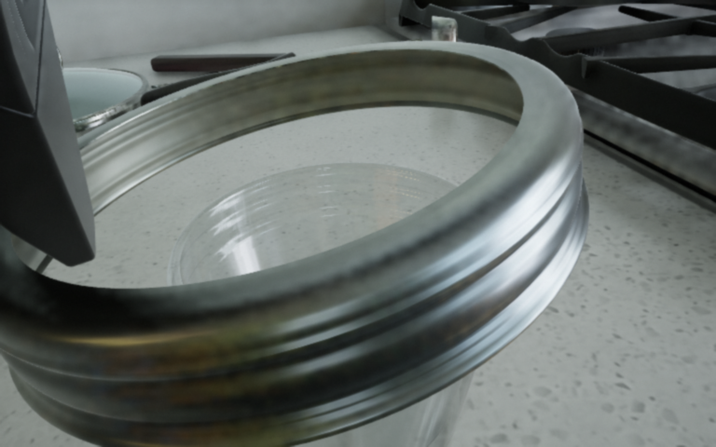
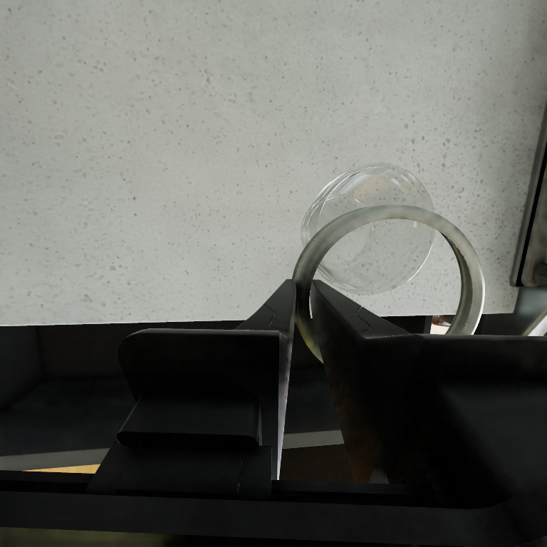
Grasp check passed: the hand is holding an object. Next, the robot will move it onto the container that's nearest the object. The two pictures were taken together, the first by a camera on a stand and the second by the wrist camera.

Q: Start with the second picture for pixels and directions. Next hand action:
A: Tilt the object's back end 8.6 degrees away from the viewer, pivoting on its leading end. Move the object 33.9 mm toward the top of the picture and 7.5 mm away from the viewer. Then slide it straight on.
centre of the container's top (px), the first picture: (335, 230)
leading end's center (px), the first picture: (296, 211)
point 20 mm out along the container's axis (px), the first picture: (329, 158)
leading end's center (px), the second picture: (375, 293)
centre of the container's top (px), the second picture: (376, 232)
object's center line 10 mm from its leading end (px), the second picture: (384, 298)
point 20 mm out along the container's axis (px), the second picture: (398, 232)
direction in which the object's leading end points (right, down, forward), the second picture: [0.03, -0.14, 0.99]
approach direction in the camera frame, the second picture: [-0.12, -0.18, 0.98]
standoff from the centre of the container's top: 26.7 mm
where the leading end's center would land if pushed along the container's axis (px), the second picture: (351, 282)
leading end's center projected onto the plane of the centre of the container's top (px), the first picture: (312, 328)
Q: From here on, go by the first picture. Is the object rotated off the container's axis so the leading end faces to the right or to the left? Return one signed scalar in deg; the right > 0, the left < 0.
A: +8.6
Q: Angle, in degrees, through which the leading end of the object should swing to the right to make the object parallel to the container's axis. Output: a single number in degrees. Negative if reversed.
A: -8.6
